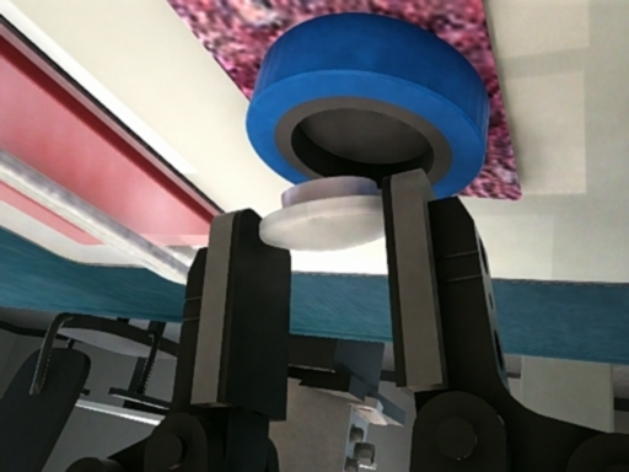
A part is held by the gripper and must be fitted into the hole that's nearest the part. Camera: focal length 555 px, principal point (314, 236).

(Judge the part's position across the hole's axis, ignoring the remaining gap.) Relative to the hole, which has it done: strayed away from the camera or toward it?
toward
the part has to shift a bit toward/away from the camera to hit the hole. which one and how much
away, 1.8 mm
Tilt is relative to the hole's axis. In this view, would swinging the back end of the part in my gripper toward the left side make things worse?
No
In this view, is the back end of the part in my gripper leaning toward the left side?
No
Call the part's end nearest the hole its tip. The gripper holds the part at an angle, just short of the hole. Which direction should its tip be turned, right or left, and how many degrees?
Right, 18.4 degrees
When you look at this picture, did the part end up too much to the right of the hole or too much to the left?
left
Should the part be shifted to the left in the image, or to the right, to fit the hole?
It should be shifted to the right.
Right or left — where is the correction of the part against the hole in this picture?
Right
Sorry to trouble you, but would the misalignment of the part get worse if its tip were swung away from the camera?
No
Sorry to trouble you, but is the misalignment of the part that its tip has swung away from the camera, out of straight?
No
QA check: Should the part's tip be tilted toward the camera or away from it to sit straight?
The tip should be tilted 11.1° away from the camera.
